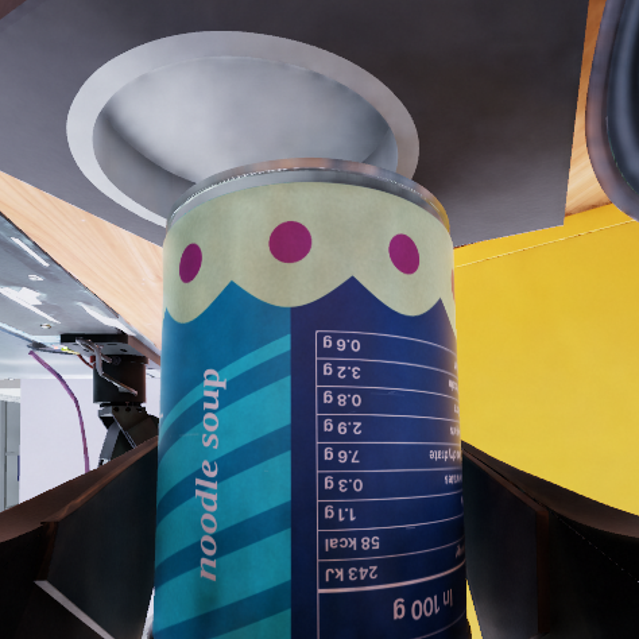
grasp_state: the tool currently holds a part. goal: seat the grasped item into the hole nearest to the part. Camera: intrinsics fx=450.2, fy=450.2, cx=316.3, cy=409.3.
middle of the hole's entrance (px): [252, 175]
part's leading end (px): [308, 245]
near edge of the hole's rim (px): [236, 55]
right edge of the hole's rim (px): [393, 178]
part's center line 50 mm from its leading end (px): [308, 406]
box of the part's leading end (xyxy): [166, 155, 449, 294]
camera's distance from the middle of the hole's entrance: 15.3 cm
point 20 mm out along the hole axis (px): [253, 241]
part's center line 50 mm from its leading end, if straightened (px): [312, 407]
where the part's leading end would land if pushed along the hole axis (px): [306, 184]
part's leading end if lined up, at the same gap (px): [253, 239]
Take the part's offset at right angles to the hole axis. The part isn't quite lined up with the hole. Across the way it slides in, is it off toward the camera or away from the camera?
away
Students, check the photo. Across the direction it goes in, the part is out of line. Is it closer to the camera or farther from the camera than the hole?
Farther
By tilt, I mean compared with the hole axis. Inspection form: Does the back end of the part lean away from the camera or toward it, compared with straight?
The back end leans 3.0° toward the camera.
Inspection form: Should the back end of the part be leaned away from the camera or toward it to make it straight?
The back end should be leaned 3.0° away from the camera.
